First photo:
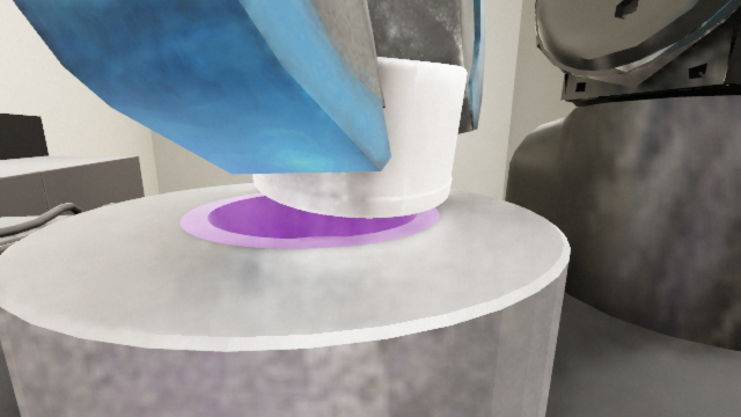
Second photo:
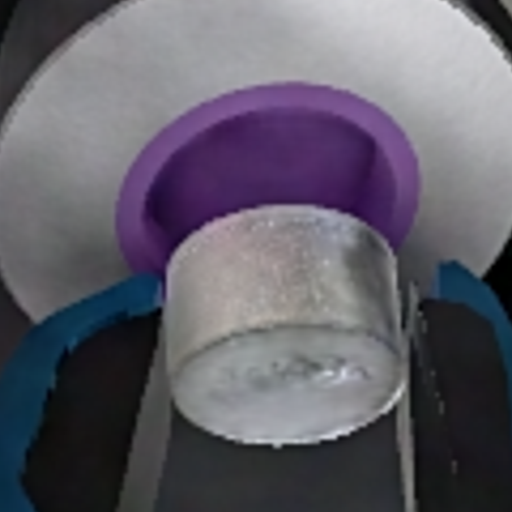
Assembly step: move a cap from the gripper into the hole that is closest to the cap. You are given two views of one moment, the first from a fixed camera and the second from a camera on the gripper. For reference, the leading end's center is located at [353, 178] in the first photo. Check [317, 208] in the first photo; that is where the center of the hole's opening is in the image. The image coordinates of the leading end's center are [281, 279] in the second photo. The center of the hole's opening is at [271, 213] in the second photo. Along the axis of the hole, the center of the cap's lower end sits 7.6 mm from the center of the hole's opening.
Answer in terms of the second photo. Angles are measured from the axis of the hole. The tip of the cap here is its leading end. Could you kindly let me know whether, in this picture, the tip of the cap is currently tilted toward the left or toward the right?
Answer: The tip is tilted toward the right.
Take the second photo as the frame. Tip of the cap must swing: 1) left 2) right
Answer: 1
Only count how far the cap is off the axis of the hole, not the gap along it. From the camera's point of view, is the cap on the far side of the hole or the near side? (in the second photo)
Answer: The far side
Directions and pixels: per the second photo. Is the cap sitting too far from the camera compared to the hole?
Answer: Yes
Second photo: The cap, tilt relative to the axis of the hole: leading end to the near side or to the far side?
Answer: Near side
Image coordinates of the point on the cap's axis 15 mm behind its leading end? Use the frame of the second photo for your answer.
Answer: [286, 349]
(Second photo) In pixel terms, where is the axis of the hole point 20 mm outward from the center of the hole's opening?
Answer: [294, 291]
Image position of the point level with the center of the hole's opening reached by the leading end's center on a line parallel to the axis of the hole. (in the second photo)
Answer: [273, 251]
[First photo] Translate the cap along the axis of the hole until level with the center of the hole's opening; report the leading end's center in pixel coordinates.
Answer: [353, 212]
